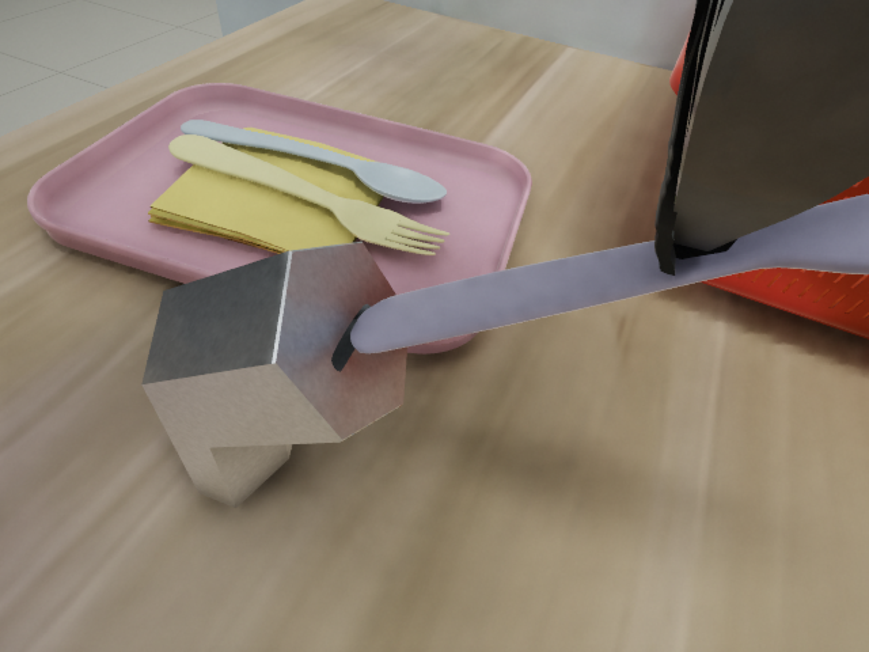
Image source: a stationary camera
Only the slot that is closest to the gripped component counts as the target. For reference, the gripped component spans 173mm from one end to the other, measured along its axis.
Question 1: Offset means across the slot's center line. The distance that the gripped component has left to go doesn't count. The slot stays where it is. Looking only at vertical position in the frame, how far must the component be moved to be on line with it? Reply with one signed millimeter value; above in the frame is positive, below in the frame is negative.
-2.0 mm
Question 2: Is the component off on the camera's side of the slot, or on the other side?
the camera's side
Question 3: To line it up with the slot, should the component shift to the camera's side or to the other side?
the other side
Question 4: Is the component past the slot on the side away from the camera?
No
